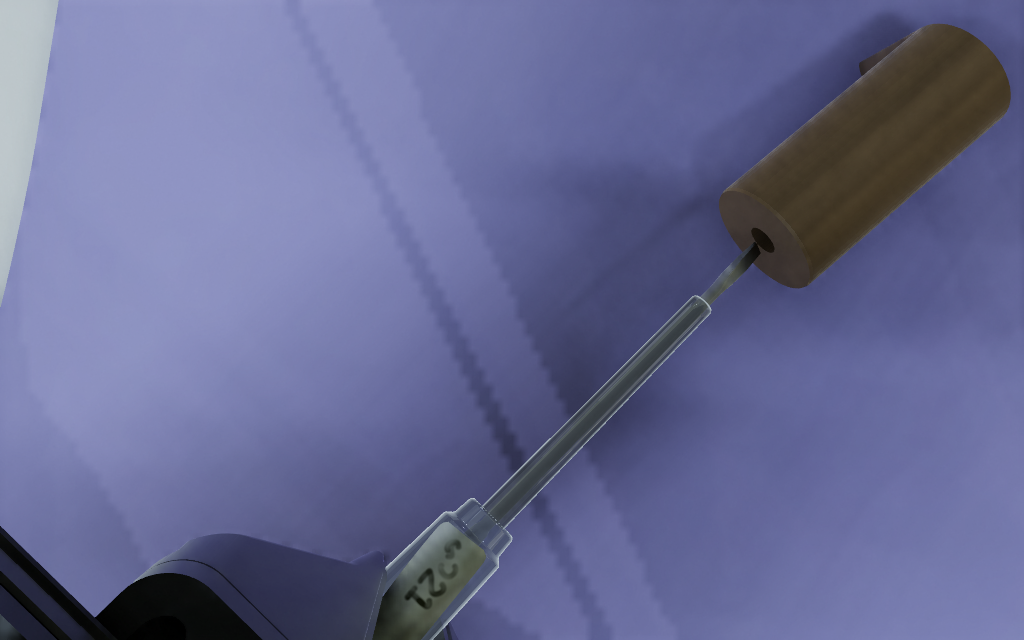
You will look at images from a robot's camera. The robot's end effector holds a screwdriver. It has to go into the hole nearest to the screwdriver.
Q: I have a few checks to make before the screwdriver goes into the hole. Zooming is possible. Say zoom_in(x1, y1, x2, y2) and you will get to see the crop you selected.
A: zoom_in(620, 150, 840, 370)
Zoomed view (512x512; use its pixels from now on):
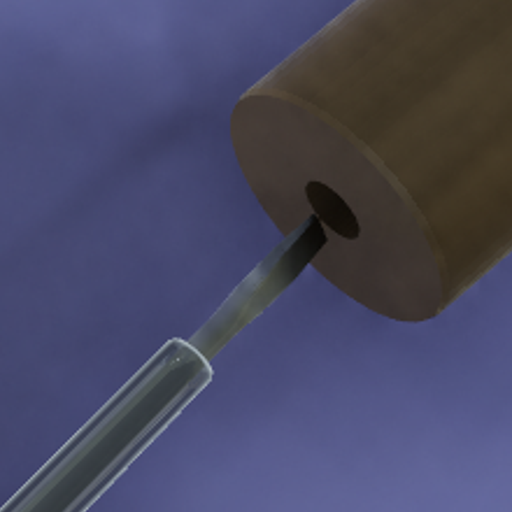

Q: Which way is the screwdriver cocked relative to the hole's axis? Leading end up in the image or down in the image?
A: Up

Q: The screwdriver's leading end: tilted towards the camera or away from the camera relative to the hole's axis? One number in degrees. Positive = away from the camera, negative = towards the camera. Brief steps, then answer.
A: If it were straight, the screwdriver would be seen about 68° from end-on
It's seen about 68° from end-on
Its rear end leans 68 - 68 = 0°
Final answer: 0

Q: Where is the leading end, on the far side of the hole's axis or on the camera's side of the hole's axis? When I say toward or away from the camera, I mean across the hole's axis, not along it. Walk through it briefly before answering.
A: Leading end at [320, 227], hole at [332, 210]
Gap along the axis ≈ 3.1 mm
Pushed straight in, it lands at [349, 202]
Its miss has a component of 18.3 px towards the camera
Scale that way ≈ 5.21 px/mm
Offset = 18.3 / 5.21 = 3.5 mm
Final answer: Camera's side
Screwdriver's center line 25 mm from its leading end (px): [96, 455]
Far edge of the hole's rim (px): [321, 219]
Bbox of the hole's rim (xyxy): [305, 180, 359, 239]
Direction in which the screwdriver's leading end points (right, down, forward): [0.71, -0.69, 0.16]
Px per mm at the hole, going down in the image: 12.9
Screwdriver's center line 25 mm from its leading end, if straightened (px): [75, 434]
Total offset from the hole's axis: 3.5 mm
